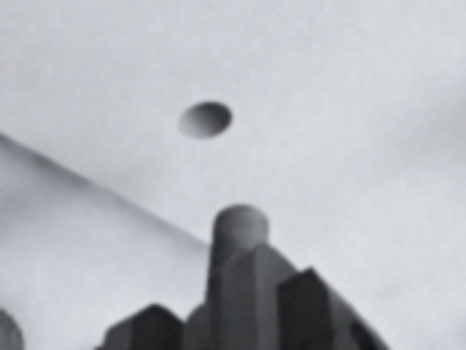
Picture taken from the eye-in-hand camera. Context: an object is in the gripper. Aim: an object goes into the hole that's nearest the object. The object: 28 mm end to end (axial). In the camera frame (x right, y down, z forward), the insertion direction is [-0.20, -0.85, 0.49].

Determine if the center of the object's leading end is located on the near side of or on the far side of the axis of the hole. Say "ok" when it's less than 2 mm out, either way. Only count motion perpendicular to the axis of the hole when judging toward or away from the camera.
Near side

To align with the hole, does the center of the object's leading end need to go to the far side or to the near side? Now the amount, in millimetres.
6 mm to the far side

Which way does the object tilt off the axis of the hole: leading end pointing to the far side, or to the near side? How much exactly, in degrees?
14.7 degrees to the far side

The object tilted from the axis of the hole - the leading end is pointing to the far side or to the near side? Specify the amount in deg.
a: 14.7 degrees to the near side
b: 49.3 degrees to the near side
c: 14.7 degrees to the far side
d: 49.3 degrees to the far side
c

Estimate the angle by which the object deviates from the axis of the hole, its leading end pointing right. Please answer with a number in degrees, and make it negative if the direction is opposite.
14.9

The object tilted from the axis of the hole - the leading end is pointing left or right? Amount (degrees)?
14.9 degrees right
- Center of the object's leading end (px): [241, 224]
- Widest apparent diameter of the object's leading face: 55 px
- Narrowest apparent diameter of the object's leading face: 40 px
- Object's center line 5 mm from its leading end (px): [239, 248]
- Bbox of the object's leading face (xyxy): [214, 203, 269, 244]
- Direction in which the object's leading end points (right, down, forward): [0.11, -0.76, 0.64]
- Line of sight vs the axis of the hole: 49.1 degrees
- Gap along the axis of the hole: 25 mm
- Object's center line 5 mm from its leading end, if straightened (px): [250, 252]
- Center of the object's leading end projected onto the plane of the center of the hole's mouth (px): [202, 99]
